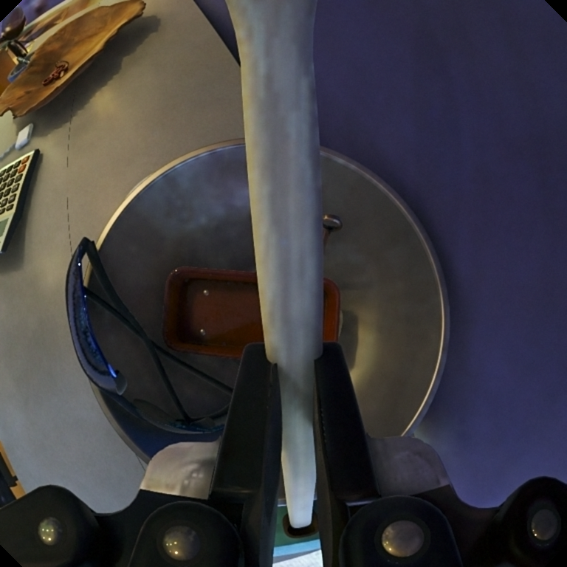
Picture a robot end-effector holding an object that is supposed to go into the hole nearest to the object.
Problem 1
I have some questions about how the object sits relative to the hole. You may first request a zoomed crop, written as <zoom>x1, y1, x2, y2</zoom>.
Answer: <zoom>260, 467, 360, 567</zoom>
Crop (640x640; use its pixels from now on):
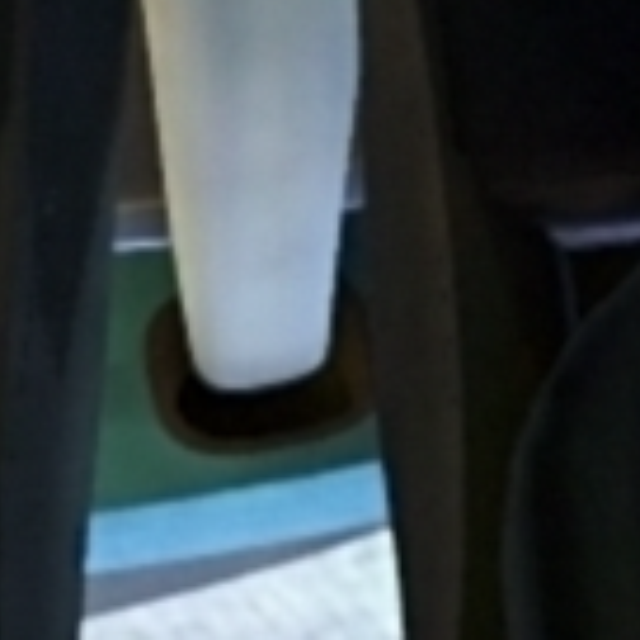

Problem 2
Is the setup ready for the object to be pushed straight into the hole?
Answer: Yes. It's lined up and straight, so guide it straight in.
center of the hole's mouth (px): (264, 361)
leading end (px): (258, 343)
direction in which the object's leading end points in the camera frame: [0.06, 0.93, 0.36]
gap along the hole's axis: 0.9 mm
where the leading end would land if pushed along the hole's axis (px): (258, 346)
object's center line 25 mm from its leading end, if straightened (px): (256, 257)
